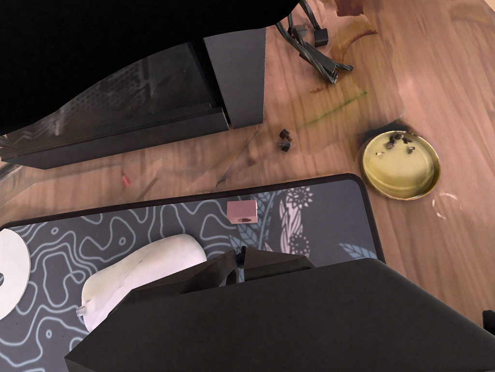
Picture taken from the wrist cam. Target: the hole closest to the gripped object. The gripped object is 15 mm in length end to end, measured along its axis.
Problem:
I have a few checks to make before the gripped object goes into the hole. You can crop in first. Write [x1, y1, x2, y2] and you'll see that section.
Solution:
[200, 160, 300, 260]
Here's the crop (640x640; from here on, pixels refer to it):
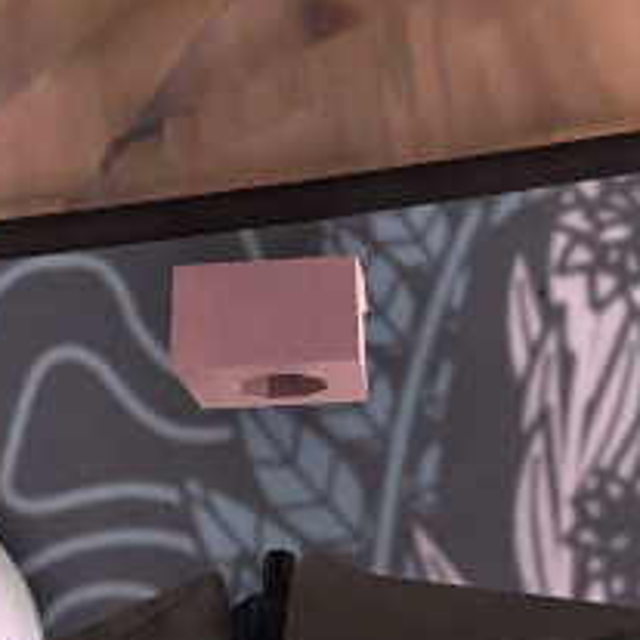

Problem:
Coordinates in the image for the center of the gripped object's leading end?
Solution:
(280, 557)

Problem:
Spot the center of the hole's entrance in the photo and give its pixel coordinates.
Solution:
(281, 386)

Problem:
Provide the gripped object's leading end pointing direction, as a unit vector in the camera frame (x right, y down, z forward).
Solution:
[0.03, -0.63, 0.78]

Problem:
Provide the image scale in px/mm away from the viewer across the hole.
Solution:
2.1

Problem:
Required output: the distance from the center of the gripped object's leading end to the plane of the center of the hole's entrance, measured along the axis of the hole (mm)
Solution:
18.5 mm

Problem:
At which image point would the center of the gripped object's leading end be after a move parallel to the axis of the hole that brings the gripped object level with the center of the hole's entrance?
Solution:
(278, 402)

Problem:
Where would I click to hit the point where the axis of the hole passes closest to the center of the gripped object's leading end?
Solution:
(284, 549)

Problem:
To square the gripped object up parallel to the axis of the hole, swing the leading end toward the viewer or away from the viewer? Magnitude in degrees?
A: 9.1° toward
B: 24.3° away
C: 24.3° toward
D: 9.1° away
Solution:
C

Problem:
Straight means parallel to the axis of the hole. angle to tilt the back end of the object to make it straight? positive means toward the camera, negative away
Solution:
-24.3°

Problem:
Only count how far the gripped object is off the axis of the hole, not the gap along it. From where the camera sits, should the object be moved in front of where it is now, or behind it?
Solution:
in front

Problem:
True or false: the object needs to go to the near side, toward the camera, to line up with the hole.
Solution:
True
